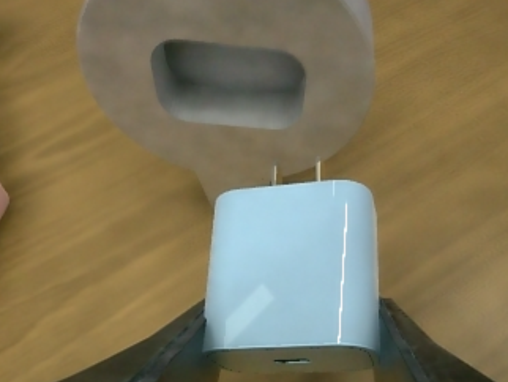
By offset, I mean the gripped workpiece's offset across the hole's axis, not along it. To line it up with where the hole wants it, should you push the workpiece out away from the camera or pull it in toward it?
Push out
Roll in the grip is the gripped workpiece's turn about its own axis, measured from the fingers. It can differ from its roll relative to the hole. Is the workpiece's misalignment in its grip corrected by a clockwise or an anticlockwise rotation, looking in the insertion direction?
Clockwise
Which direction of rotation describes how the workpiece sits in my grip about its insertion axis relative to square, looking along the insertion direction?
Counterclockwise
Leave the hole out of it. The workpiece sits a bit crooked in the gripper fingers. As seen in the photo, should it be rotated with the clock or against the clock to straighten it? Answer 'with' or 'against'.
with
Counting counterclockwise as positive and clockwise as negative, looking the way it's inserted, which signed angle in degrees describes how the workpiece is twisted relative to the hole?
18°
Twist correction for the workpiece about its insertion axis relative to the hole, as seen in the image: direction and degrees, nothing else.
clockwise 18°
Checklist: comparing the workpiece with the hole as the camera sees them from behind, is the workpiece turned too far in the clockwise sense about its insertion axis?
No
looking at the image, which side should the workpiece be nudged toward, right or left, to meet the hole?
left
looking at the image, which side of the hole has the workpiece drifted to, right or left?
right
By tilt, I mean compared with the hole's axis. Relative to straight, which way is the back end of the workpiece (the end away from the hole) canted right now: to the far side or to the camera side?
Far side
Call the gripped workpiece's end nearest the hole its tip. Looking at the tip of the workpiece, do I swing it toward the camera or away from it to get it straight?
Away
